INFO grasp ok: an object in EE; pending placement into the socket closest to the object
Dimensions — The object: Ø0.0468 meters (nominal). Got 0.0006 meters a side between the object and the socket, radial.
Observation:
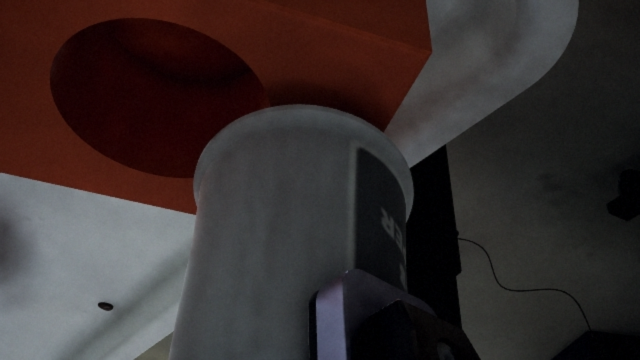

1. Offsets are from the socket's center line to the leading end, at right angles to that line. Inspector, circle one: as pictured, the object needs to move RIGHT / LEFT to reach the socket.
Left
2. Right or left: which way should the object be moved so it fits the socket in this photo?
left
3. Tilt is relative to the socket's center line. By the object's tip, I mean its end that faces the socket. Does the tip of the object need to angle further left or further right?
Further left
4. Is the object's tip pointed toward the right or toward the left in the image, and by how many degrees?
Toward the right, 1.8°
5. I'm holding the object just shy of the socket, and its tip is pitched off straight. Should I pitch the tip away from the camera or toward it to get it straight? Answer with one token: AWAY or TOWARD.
TOWARD
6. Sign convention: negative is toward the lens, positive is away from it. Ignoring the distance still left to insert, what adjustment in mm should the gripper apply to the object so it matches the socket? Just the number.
-2
